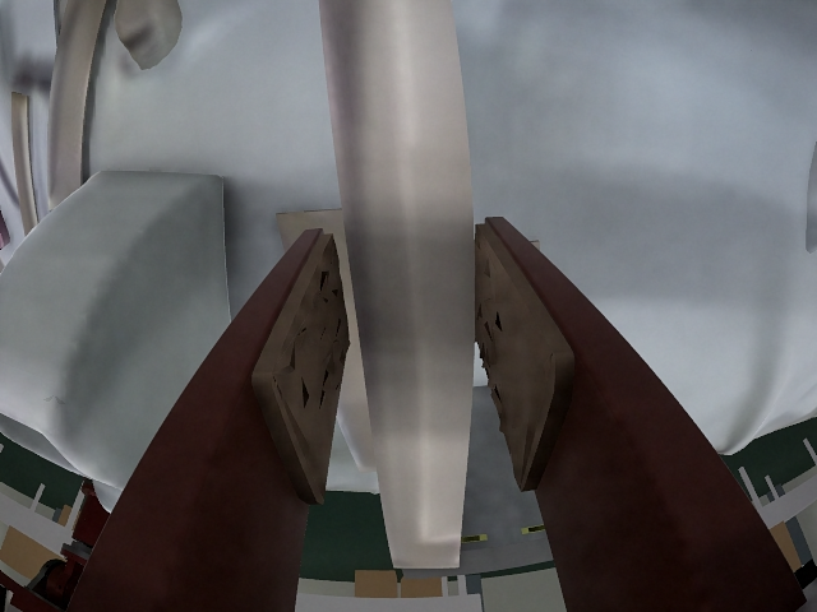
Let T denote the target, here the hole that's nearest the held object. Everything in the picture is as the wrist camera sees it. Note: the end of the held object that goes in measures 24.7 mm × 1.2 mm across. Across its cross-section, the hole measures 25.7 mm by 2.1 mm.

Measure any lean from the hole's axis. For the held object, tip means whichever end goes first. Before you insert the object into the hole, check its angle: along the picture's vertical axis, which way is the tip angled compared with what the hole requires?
Down

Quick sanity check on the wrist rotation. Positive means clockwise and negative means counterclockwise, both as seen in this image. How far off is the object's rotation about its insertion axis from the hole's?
6°

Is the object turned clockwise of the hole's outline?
Yes.

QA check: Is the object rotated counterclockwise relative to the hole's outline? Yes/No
No

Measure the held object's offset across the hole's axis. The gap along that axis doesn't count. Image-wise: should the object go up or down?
Up

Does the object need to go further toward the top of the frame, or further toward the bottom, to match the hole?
Further toward the top

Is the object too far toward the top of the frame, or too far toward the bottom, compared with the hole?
Too far toward the bottom

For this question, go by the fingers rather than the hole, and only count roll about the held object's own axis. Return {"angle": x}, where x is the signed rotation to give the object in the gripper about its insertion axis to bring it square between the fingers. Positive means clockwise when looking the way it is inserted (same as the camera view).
{"angle": -6}

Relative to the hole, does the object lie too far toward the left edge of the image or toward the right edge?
It lies too far toward the left edge.
